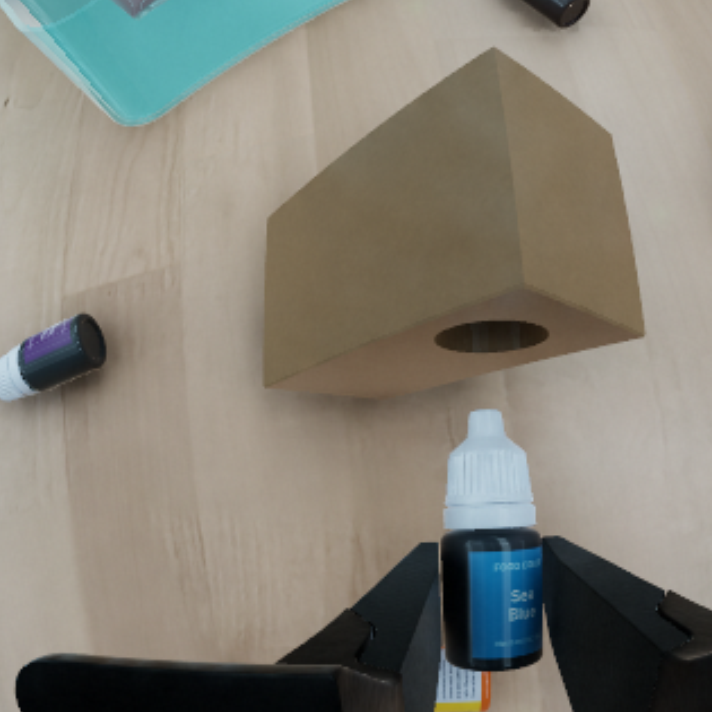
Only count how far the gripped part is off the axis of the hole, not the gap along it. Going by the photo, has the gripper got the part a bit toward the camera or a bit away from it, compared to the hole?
A bit away from the camera, 3.3 mm.
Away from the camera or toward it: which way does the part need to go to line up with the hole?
toward
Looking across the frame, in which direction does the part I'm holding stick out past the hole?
To the left.
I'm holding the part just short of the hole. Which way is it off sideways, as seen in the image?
Left.
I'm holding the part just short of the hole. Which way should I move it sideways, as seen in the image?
Right.
